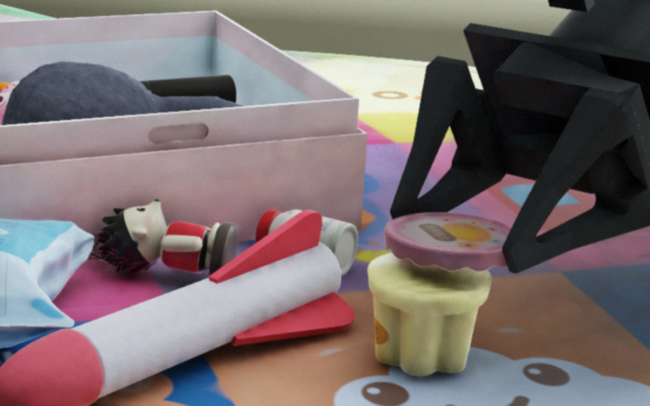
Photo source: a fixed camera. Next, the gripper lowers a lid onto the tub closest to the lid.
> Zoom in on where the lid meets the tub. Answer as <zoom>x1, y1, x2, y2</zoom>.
<zoom>260, 76, 590, 406</zoom>
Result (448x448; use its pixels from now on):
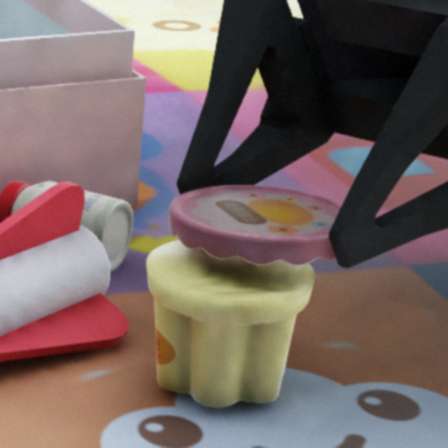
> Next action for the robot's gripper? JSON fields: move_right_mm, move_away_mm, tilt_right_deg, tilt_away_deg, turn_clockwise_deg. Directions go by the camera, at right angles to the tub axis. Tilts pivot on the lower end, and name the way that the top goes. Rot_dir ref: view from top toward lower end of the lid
{"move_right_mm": -8.4, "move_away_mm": -12.2, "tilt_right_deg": 1, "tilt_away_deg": -4, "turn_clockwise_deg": 0}
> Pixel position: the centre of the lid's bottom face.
(260, 236)
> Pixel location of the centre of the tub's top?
(230, 268)
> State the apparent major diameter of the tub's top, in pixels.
169
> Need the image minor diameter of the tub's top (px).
64
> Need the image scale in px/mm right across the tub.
3.3
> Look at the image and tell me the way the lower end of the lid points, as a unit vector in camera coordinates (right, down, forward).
[-0.05, 0.96, 0.28]
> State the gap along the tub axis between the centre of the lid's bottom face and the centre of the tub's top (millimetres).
6
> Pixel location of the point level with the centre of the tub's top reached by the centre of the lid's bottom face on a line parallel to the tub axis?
(259, 255)
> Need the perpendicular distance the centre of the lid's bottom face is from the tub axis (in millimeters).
15
